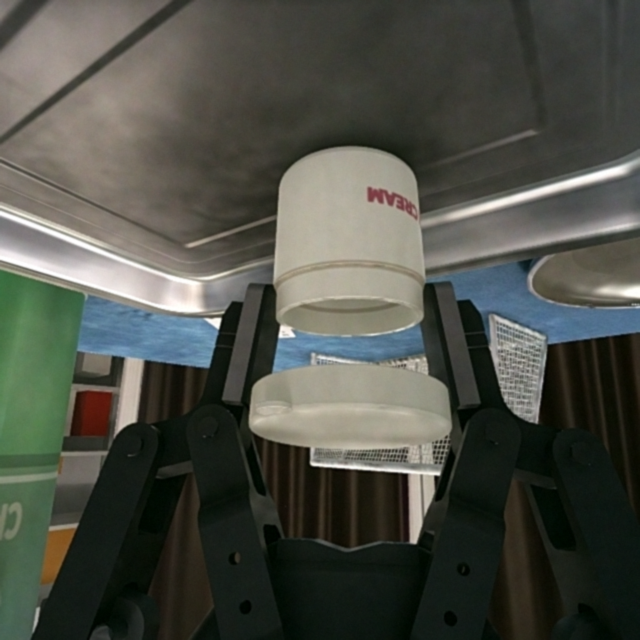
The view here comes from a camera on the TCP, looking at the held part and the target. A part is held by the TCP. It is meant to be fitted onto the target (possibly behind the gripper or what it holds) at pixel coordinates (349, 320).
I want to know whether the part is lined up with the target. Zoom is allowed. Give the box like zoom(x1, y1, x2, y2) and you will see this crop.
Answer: zoom(220, 200, 510, 490)
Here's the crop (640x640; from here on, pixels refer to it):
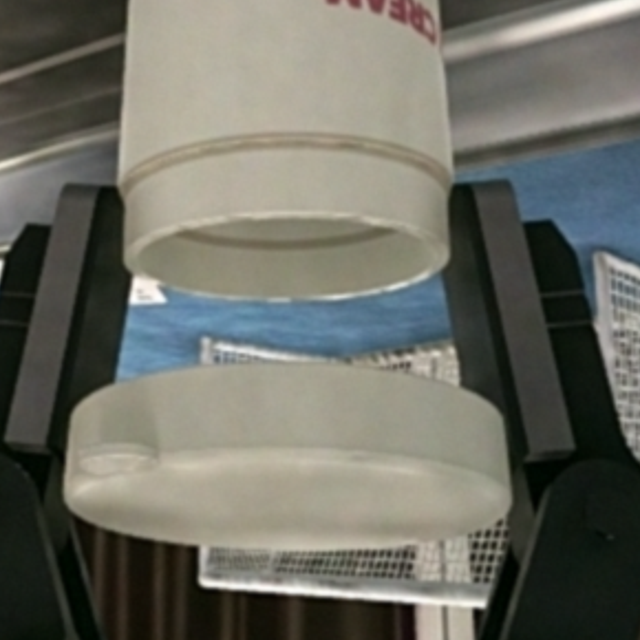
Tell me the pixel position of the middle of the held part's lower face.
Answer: [284, 432]
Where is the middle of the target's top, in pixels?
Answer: [284, 265]
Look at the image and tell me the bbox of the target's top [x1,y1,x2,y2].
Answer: [123, 213, 450, 301]
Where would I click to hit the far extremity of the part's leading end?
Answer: [284, 480]
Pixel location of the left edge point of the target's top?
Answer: [123, 267]
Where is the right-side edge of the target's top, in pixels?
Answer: [449, 262]
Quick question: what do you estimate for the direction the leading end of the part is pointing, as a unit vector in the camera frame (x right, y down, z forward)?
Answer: [0.03, -0.90, 0.43]
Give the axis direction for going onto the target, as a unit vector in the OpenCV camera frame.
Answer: [0.01, -0.96, 0.27]
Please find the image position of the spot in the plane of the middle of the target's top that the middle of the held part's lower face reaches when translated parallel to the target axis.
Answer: [281, 248]
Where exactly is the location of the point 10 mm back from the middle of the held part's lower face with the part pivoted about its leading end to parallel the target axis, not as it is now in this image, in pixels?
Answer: [285, 514]
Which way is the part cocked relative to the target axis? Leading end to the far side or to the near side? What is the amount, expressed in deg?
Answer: far side, 10.4°
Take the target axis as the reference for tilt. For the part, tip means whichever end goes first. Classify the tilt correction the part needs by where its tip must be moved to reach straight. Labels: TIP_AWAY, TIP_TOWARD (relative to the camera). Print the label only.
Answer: TIP_TOWARD
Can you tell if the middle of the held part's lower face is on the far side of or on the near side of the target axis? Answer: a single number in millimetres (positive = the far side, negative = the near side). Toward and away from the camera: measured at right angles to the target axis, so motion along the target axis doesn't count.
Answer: -8.2
